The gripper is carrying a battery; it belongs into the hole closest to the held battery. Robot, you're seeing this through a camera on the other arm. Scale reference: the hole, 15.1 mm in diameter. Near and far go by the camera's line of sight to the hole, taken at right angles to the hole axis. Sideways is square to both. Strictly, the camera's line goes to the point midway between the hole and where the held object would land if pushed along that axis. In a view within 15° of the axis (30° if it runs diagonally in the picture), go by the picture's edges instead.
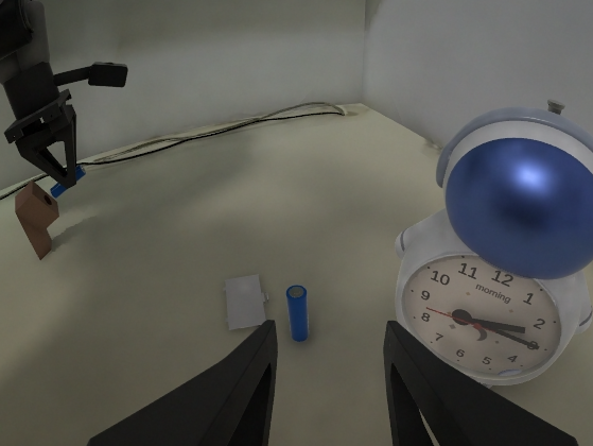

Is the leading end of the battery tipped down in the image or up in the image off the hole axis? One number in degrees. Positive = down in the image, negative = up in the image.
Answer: -1.8
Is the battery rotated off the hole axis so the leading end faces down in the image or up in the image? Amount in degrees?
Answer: Up, 1.8°
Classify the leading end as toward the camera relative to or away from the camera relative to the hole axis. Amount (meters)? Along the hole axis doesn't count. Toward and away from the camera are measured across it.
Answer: Unclear from this view: somewhere between 0.0110 m toward and 0.0040 m away. A closer look or another angle would help.
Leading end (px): [53, 193]
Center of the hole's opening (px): [47, 200]
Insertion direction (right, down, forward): [-0.79, 0.58, -0.19]
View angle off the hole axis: 67.3°
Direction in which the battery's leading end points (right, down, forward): [-0.80, 0.55, -0.22]
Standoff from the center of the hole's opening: 0.0125 m
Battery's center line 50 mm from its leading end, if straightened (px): [82, 167]
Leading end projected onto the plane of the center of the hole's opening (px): [46, 200]
